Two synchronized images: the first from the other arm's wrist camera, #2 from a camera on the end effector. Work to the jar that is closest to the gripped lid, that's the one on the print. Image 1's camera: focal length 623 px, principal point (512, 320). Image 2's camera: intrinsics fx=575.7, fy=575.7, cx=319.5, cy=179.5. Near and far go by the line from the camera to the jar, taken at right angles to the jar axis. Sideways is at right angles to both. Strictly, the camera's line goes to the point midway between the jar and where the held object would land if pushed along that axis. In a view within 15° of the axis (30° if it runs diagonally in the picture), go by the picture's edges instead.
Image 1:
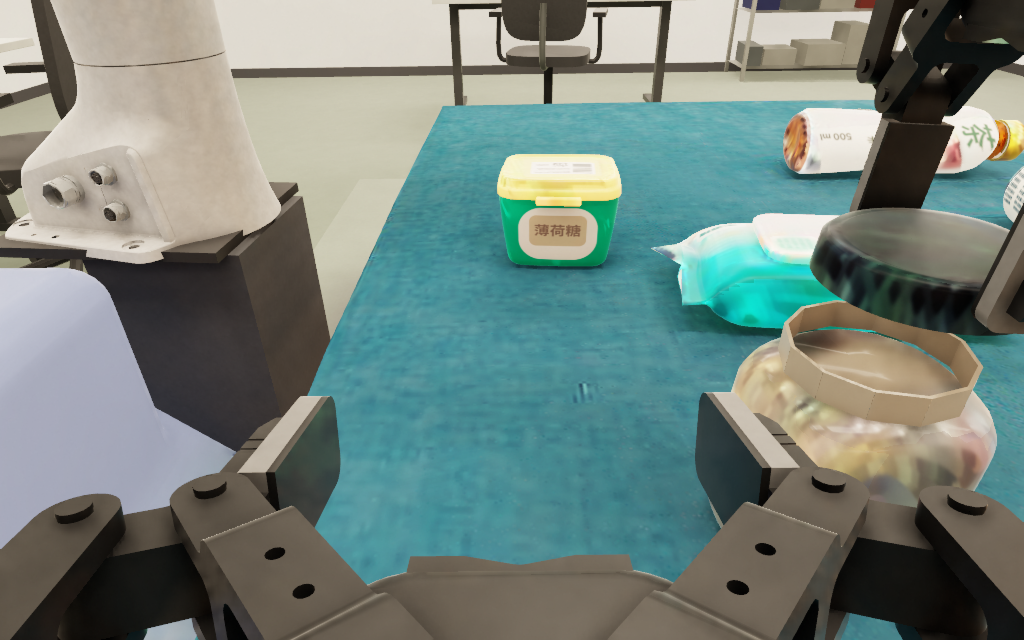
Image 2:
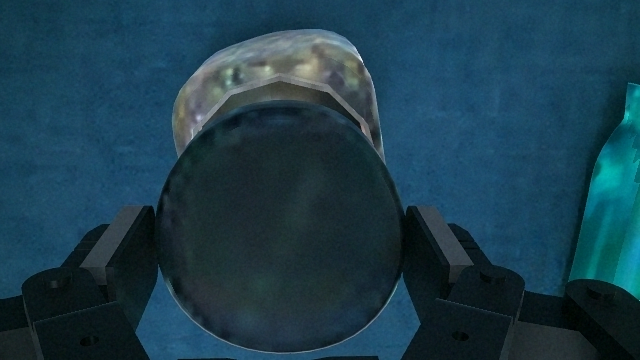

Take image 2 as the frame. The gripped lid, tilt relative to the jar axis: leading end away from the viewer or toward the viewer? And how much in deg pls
2° toward
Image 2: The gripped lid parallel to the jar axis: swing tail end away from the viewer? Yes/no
No
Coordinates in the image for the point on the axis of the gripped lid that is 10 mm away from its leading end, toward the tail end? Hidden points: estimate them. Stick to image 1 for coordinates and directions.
(930, 254)
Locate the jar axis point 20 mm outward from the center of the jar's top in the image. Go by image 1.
(895, 293)
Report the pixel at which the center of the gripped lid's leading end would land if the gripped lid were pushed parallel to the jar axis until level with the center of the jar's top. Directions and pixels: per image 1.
(897, 342)
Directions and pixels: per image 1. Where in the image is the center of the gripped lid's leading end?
(919, 282)
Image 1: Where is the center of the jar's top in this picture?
(878, 343)
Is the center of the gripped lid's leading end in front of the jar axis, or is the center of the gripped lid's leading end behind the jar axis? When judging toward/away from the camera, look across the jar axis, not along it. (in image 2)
Behind
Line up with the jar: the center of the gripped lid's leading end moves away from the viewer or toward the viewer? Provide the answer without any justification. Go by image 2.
Toward
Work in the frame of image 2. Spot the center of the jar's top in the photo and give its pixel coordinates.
(283, 175)
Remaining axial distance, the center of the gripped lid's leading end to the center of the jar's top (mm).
24 mm
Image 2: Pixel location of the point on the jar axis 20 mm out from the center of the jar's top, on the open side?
(282, 193)
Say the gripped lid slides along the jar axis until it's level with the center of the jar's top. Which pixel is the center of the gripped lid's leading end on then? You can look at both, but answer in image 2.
(284, 196)
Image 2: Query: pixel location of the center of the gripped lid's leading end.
(284, 221)
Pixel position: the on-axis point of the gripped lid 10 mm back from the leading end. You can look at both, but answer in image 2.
(284, 235)
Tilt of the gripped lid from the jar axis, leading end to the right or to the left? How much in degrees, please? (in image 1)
2° left
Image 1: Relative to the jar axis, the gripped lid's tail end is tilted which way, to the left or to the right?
Right
